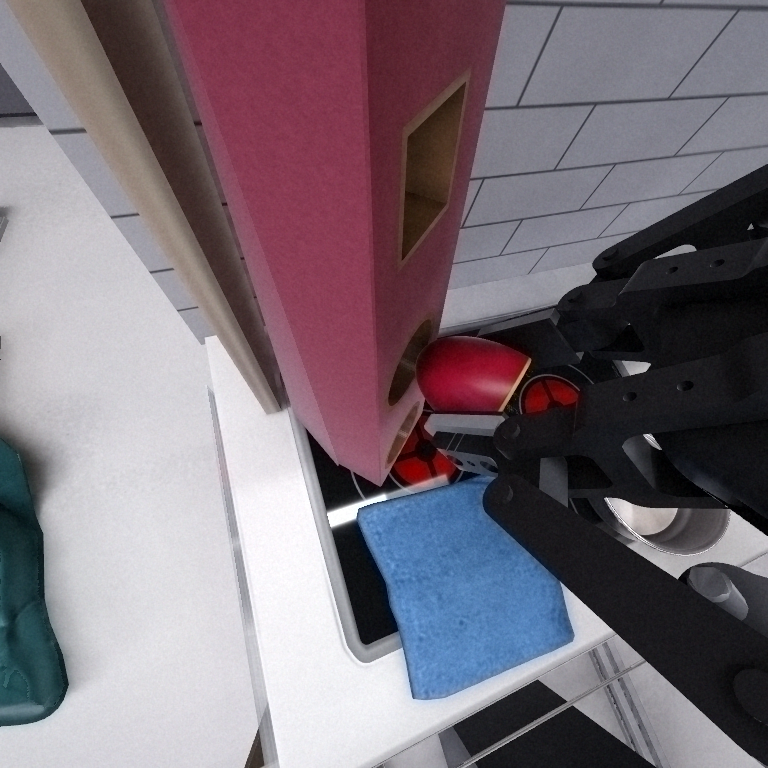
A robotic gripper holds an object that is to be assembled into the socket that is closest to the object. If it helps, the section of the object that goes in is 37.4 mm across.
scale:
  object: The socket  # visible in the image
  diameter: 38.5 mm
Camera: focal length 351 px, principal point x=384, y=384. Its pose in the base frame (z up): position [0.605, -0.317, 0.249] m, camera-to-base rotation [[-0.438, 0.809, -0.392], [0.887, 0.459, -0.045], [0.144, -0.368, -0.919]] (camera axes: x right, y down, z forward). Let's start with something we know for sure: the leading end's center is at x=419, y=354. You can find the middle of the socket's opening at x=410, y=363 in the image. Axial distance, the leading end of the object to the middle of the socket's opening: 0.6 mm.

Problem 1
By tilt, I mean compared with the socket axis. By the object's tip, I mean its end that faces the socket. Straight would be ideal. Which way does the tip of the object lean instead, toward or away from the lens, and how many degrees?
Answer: Away from the lens, 2°
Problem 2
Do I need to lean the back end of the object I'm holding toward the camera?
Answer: No.
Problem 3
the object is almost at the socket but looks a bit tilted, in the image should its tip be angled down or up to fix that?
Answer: its tip should be angled down.
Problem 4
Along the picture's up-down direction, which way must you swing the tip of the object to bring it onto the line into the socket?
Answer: Downward
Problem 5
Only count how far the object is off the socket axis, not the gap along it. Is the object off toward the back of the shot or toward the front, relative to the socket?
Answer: Toward the back
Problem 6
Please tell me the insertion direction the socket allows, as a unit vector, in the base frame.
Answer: [-0.05, -0.98, -0.20]
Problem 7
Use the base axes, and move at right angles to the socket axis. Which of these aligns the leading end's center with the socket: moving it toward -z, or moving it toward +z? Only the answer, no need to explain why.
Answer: +z
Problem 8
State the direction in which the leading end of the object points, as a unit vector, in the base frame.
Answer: [-0.15, -0.97, -0.19]
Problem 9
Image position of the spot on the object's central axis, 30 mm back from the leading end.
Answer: x=483, y=390
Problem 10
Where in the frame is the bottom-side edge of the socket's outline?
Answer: x=391, y=406
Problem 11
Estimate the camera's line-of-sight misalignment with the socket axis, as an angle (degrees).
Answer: 78°
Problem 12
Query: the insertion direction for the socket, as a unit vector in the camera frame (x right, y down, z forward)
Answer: [-0.87, -0.42, 0.25]
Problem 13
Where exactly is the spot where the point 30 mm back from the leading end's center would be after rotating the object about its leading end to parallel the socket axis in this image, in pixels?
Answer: x=486, y=384
